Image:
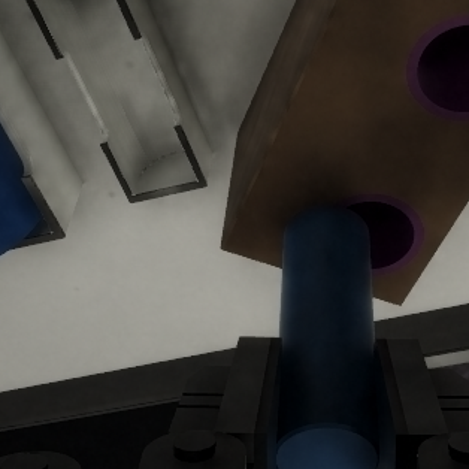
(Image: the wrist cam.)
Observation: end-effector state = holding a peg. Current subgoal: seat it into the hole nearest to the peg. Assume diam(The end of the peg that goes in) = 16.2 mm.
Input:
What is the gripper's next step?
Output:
Move the peg 8 mm to the right and 2 mm further from the camera. Then slide it straight in.
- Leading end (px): (326, 235)
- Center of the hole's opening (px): (370, 236)
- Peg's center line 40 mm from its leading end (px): (327, 405)
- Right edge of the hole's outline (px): (414, 236)
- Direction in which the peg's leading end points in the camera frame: [-0.01, -0.61, 0.79]
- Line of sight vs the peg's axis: 41°
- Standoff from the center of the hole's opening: 2 mm
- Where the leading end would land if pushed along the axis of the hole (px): (326, 228)
